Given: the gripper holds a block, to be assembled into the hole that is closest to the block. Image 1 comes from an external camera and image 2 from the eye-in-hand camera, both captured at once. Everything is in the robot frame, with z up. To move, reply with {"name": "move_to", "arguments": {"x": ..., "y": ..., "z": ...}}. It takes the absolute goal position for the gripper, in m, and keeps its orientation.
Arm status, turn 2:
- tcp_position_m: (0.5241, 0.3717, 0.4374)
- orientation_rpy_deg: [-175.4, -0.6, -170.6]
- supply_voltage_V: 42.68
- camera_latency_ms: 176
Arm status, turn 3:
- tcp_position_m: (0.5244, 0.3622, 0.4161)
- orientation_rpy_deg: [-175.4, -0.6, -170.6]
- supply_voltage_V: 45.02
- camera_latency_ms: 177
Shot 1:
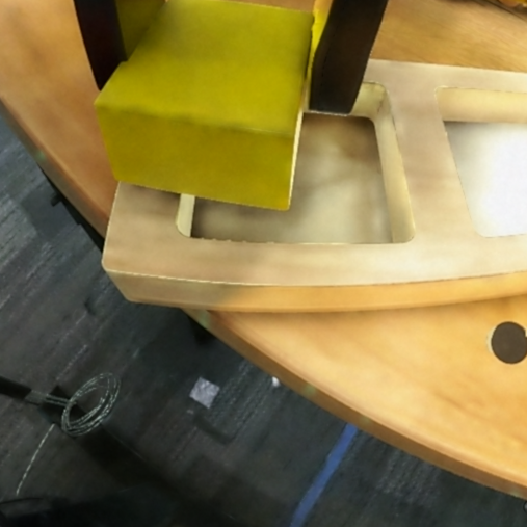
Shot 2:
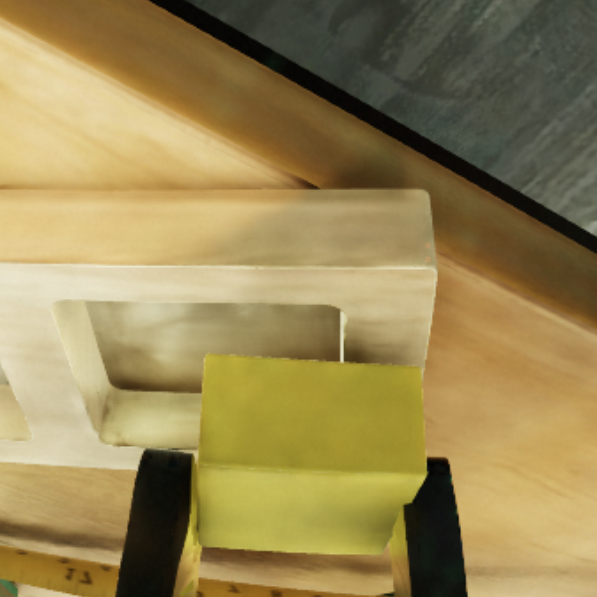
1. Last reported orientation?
[-175.4, -0.6, -170.6]
